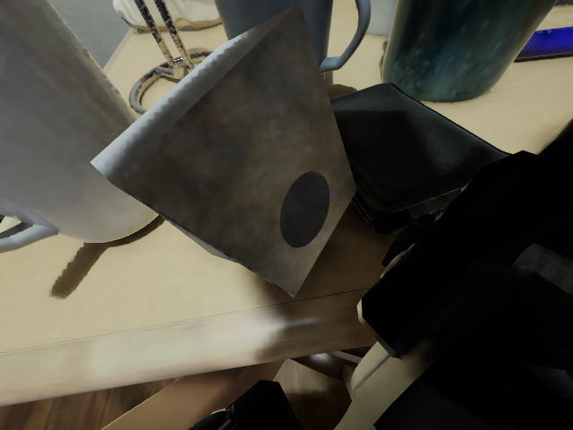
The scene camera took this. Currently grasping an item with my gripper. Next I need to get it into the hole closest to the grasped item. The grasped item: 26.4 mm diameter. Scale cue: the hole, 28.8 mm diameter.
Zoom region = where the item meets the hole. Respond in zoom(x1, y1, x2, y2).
zoom(260, 80, 520, 340)
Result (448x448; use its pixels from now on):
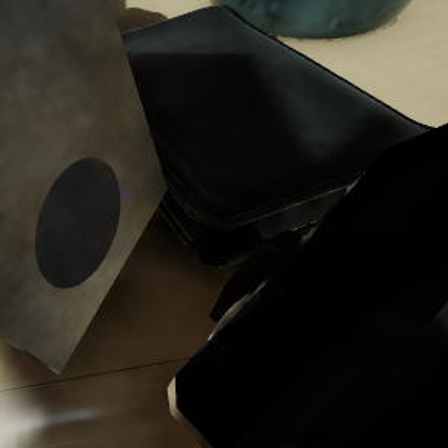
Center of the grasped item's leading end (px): x=249, y=278
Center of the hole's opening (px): x=83, y=225
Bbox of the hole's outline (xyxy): [35, 157, 120, 288]
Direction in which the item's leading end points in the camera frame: [-0.56, -0.52, 0.65]
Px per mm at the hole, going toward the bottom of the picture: 4.7
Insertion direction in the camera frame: [-0.72, -0.26, 0.65]
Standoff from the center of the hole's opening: 33 mm
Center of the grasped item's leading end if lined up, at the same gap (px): x=249, y=277
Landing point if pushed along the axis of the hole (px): x=84, y=226
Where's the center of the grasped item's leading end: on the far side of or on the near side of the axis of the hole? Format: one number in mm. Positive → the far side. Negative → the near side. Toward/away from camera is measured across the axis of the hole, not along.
0
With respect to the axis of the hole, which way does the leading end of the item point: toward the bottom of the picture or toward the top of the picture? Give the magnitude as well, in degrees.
Up, 16.9 degrees
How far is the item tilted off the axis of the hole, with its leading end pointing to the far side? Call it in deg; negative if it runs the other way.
+3.5
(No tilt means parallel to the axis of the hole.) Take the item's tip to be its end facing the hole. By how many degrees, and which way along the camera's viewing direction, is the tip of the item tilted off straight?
3.5° away from the camera
